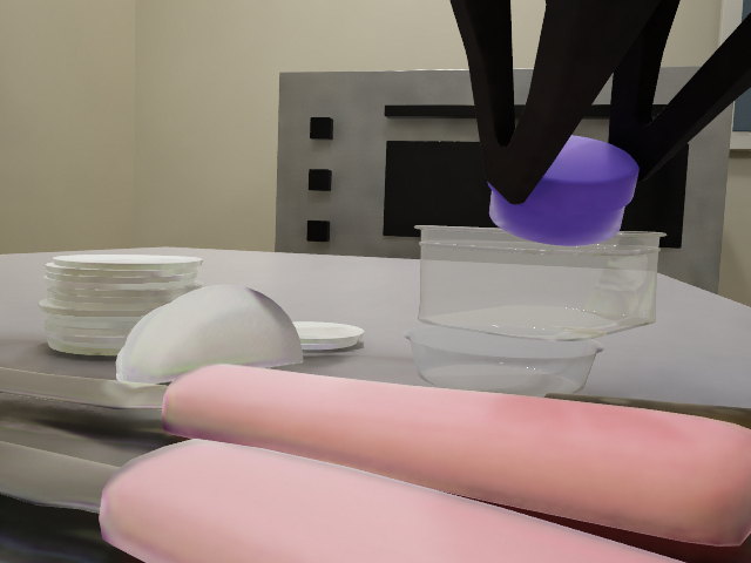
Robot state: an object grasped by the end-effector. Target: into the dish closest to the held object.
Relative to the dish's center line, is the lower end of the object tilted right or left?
left
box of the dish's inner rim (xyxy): [408, 325, 598, 357]
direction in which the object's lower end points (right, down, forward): [-0.02, 0.86, 0.50]
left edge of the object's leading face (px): (488, 210)
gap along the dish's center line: 38 mm
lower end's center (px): (553, 216)
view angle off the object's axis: 66°
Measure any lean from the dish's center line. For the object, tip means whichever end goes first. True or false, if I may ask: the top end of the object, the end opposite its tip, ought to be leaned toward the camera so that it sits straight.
False
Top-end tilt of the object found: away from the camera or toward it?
The top end is tilted 25° toward the camera.
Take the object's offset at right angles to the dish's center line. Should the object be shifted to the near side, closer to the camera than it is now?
No
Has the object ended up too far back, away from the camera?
No
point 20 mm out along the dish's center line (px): (504, 273)
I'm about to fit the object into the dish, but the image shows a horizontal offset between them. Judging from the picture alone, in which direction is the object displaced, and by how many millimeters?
Right, 13 mm.
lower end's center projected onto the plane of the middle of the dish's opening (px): (546, 344)
